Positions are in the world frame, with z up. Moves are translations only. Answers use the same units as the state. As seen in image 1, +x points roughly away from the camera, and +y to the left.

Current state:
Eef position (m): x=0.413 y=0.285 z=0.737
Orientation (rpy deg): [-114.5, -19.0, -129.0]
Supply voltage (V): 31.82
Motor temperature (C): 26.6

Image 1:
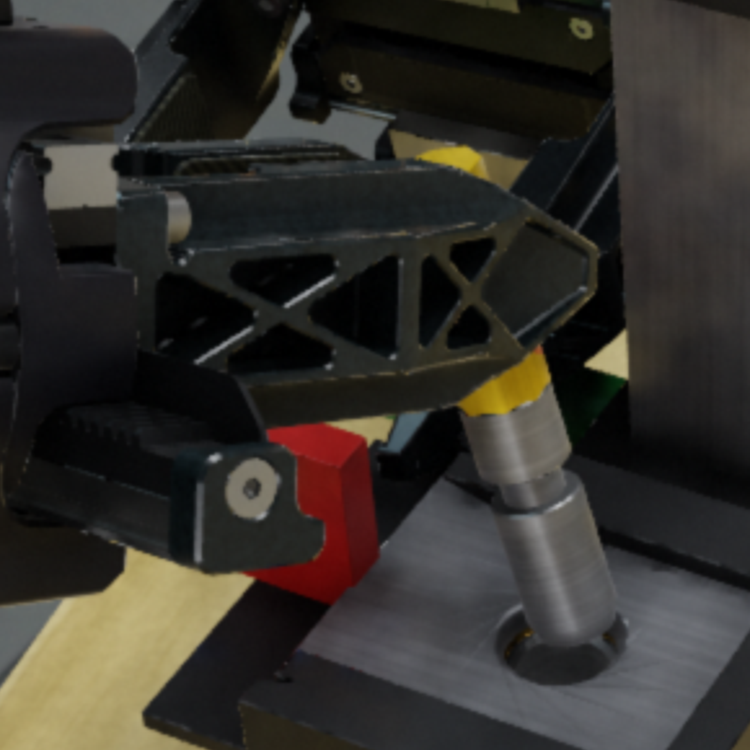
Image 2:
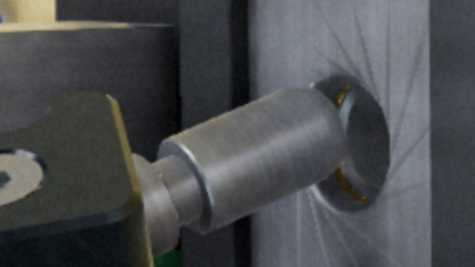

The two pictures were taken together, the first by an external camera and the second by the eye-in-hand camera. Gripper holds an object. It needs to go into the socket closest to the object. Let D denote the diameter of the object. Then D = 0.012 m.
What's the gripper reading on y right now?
0.285 m
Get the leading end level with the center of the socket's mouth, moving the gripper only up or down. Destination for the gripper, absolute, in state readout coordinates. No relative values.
x=0.413 y=0.285 z=0.735
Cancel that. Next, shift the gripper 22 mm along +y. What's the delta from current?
x=0.000 y=0.022 z=0.000
